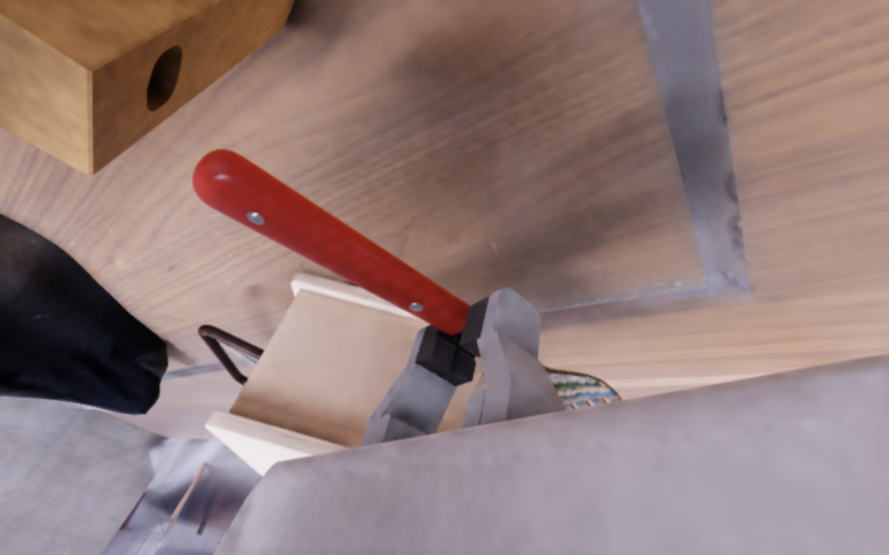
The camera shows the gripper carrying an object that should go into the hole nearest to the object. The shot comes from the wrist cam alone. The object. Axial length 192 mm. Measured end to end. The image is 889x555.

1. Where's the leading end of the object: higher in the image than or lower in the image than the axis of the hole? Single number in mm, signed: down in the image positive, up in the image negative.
12.5
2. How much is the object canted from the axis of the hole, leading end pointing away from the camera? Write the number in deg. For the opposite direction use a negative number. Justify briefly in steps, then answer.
If it were straight, the object would be seen about 77° from end-on
It's seen about 81° from end-on
Its back end leans 81 - 77 = 4° away from the camera, so its leading end points towards the camera
Answer: -4
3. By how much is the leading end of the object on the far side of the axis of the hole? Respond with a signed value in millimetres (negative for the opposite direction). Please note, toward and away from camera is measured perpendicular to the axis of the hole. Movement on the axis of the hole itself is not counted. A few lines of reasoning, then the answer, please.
Leading end at [197, 165], hole at [164, 80]
Gap along the axis ≈ 16.7 mm
Pushed straight in, it lands at [122, 118]
Its miss has a component of 12.5 px towards the camera
Scale that way ≈ 1.98 px/mm
Offset = 12.5 / 1.98 = 6.3 mm
Answer: -6.3
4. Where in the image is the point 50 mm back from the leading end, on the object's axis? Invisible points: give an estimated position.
[373, 272]
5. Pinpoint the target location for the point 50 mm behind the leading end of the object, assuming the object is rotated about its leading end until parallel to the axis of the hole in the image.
[375, 275]
